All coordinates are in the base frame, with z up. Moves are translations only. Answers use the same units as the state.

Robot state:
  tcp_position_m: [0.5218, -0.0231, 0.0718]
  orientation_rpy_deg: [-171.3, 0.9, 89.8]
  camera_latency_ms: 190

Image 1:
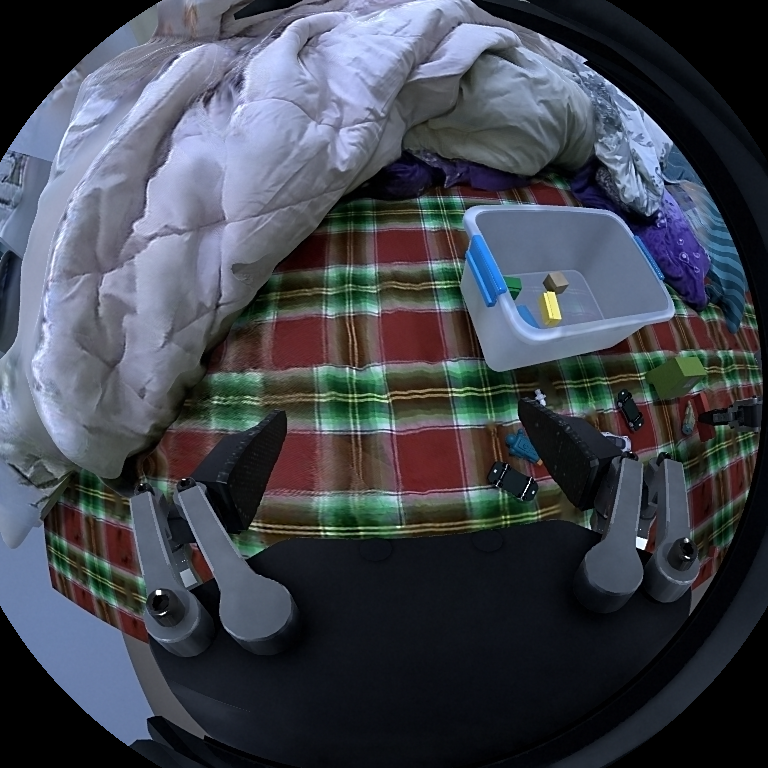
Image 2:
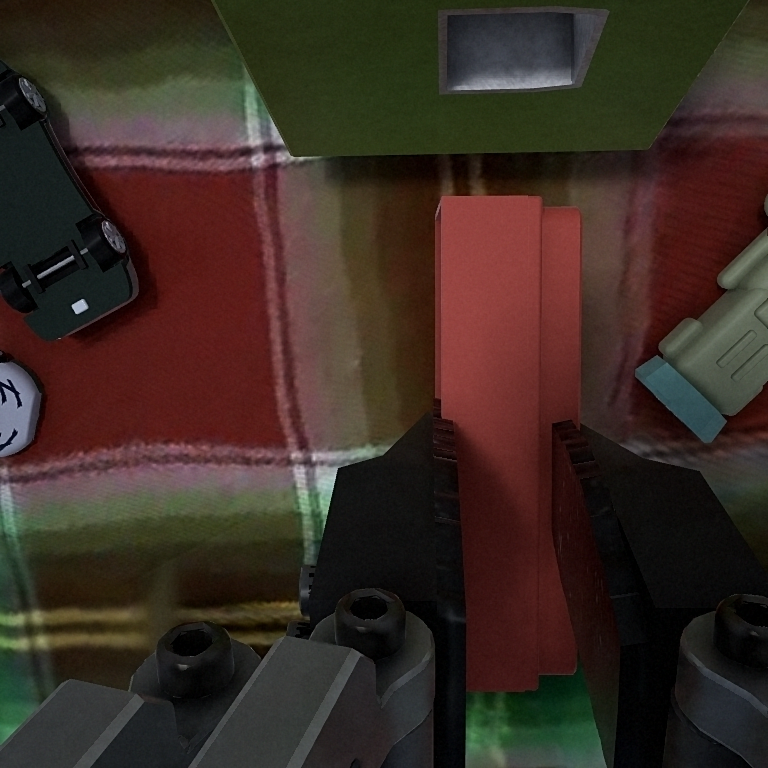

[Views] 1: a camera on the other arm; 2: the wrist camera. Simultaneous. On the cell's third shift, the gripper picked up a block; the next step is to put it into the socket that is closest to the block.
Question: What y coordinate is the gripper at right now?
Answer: -0.0231
